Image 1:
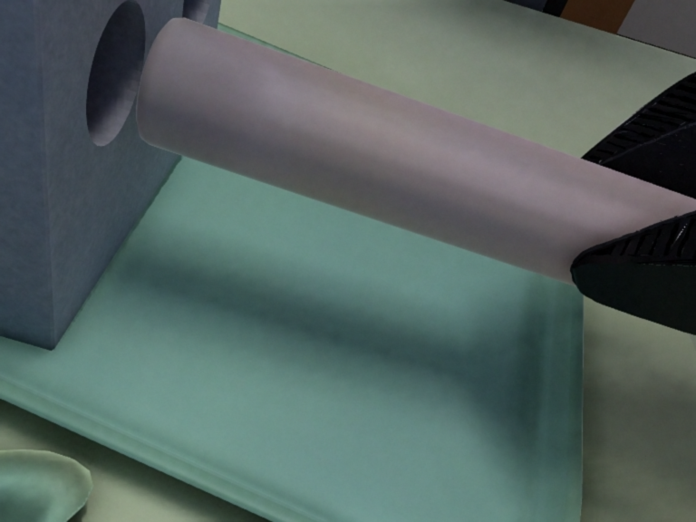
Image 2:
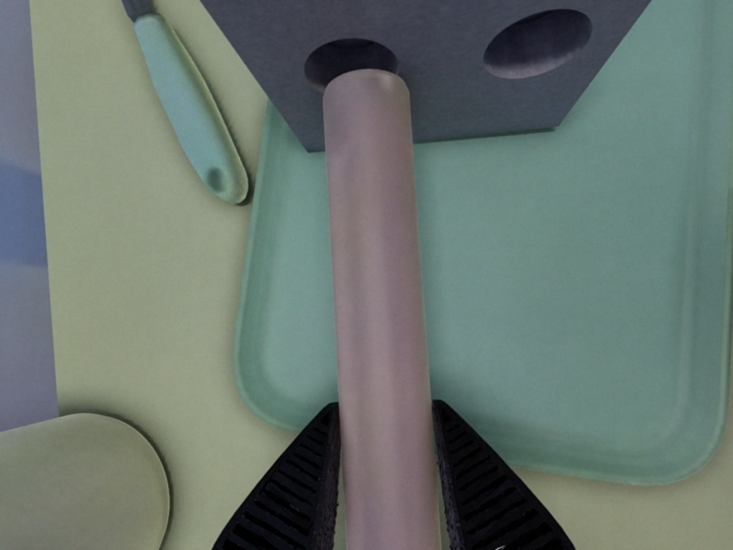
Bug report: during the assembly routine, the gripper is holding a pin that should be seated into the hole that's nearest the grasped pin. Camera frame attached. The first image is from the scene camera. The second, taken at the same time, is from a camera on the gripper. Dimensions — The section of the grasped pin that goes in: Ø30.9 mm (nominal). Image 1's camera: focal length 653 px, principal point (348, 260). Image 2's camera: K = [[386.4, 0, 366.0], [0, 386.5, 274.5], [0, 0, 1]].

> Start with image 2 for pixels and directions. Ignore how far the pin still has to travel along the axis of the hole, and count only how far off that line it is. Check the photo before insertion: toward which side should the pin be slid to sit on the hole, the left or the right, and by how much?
The left, 4.5 mm
